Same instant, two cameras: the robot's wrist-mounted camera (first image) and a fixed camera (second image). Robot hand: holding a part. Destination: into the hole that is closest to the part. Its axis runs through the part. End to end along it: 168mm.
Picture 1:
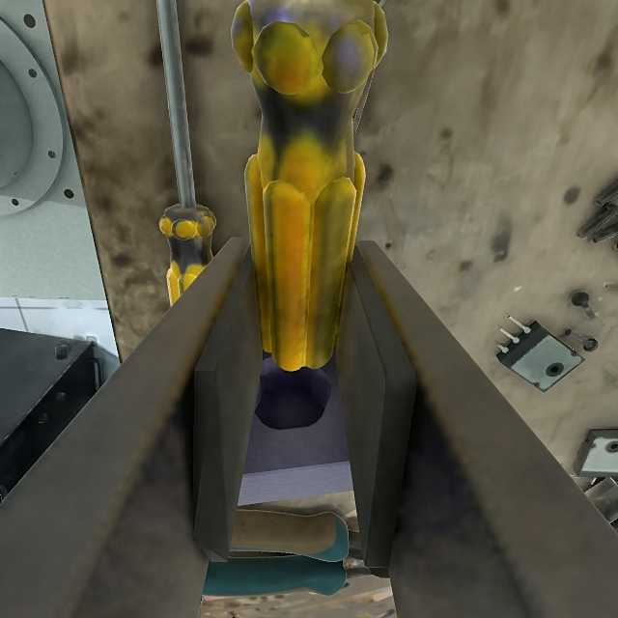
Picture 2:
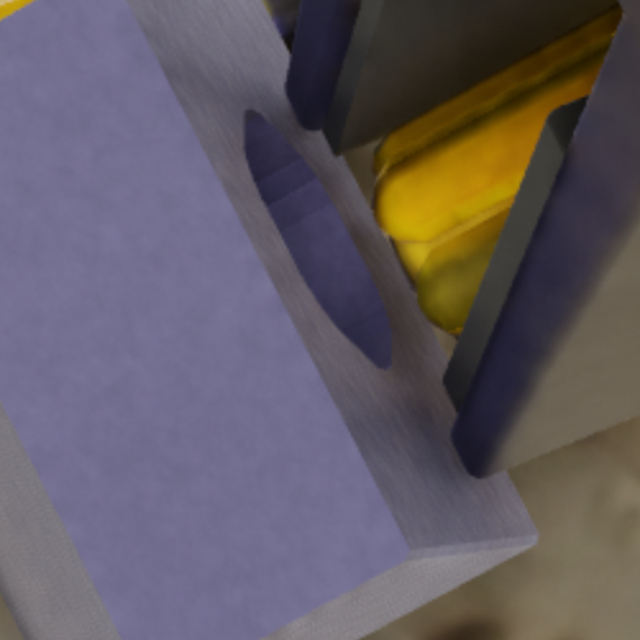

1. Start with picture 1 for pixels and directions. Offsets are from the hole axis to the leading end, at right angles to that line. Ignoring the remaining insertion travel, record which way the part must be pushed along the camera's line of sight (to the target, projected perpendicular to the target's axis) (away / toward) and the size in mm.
Toward, 10 mm

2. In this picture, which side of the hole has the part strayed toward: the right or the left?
It has strayed toward the right.

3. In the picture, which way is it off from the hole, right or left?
right

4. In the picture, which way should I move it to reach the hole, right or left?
left
